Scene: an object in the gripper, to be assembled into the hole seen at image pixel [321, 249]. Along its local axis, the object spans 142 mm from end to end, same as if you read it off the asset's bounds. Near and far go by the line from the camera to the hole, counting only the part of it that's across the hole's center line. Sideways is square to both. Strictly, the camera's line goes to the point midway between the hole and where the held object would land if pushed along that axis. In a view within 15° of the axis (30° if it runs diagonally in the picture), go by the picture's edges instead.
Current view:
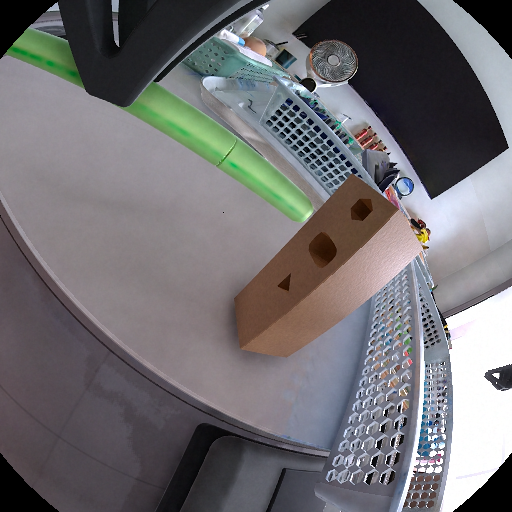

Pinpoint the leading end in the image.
(303, 210)

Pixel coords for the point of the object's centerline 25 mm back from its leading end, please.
(254, 171)

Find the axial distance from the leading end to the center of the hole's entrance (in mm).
20.5

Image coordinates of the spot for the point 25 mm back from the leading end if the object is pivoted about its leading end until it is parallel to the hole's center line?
(251, 173)

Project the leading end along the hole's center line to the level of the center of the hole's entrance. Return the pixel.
(334, 234)

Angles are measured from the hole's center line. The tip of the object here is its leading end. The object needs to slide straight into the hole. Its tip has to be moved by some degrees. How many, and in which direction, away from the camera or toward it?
3 degrees, toward the camera.

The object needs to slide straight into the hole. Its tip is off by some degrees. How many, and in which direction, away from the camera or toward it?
3 degrees, away from the camera.

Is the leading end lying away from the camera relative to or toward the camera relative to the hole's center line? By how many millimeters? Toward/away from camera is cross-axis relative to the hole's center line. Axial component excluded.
0.9 mm toward

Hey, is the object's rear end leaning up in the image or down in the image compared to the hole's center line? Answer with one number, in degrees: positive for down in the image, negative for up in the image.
-3

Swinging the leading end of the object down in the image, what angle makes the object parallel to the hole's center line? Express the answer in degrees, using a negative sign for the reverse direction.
-3
